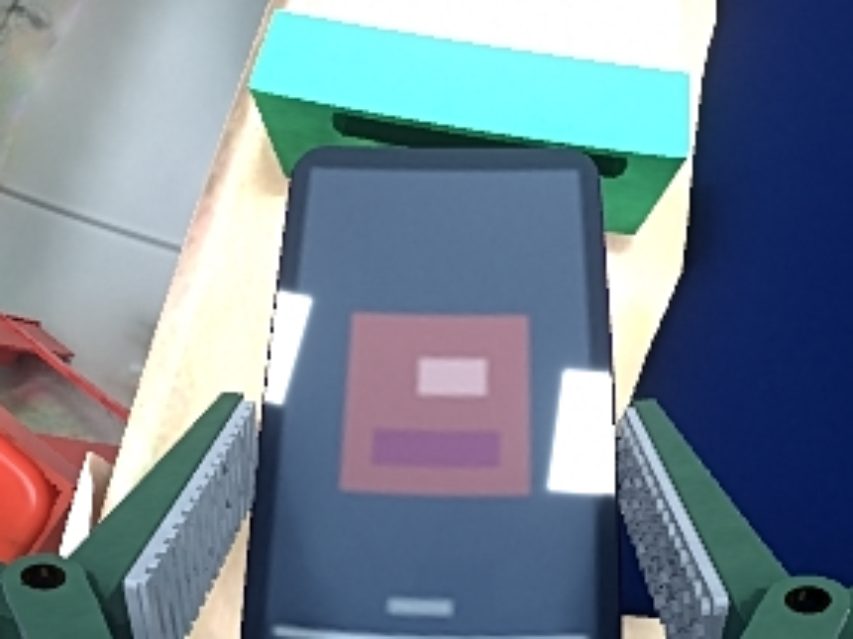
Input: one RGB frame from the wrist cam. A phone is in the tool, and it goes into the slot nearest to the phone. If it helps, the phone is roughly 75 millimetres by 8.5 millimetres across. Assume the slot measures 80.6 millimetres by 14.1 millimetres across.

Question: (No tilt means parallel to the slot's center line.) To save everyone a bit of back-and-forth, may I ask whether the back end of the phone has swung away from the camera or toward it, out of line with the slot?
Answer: Toward
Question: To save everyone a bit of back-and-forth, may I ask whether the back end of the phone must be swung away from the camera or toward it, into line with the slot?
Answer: Away
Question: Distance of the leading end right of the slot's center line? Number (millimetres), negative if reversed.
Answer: -8
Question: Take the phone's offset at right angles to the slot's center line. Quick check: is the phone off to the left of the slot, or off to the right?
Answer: It's off to the left.
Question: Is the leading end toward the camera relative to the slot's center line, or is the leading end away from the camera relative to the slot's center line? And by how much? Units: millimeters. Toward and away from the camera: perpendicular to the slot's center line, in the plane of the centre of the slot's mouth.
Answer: toward, 15 mm
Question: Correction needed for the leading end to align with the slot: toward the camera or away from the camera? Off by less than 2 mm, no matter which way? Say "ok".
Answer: away
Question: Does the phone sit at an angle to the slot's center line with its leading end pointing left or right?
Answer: left
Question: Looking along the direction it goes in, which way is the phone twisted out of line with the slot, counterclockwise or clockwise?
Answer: It's twisted 3° counterclockwise out of line.
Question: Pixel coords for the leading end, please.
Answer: (445, 151)
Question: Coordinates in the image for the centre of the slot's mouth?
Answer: (478, 148)
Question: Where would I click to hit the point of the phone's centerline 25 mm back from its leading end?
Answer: (442, 244)
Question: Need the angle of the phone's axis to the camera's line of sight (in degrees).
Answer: 63°
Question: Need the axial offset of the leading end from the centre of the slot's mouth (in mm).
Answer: 9 mm
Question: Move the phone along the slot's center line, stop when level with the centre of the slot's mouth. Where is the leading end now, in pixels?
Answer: (451, 119)
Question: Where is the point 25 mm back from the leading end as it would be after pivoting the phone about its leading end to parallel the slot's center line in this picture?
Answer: (426, 245)
